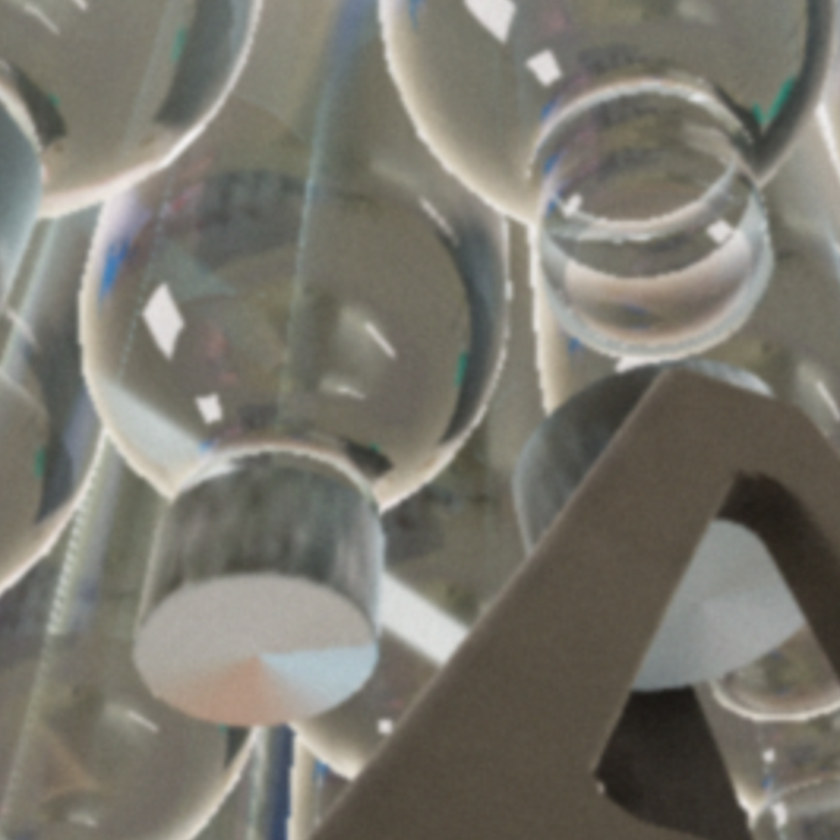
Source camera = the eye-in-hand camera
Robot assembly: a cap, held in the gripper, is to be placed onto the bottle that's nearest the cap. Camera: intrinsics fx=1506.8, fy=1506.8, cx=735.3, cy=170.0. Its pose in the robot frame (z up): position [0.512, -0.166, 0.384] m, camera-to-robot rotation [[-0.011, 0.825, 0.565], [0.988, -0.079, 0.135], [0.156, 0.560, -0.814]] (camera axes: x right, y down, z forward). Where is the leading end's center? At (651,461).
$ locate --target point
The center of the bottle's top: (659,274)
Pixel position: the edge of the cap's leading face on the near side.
(635,365)

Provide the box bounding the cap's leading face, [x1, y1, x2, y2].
[513, 359, 783, 553]

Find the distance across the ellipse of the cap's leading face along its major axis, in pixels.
281

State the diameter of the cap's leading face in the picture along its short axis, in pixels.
178

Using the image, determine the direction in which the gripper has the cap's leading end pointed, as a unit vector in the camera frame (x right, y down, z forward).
[-0.30, -0.60, 0.74]

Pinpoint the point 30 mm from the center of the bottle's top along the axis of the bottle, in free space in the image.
(698,480)

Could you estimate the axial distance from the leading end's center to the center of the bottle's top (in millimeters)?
17

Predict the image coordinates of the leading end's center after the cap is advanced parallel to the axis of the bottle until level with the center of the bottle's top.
(633,346)

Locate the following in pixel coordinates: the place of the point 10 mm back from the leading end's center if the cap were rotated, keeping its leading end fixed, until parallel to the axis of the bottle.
(663,537)

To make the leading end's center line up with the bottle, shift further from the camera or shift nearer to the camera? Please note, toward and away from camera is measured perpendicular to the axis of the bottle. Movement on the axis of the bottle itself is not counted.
nearer

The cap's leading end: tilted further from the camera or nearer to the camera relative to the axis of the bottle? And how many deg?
5 degrees nearer

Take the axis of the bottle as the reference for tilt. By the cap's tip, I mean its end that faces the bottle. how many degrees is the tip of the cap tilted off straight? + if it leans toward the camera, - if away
+5°

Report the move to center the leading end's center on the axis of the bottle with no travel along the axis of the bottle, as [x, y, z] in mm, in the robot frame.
[-9.7, 3.0, 0.0]

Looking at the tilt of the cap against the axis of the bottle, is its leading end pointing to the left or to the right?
left

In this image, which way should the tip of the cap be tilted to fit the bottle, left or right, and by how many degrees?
Right, 8 degrees

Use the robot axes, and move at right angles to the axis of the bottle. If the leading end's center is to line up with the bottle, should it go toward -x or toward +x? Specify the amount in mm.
10 mm -x

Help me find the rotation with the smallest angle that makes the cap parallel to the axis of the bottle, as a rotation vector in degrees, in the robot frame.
[9, -4, 0]
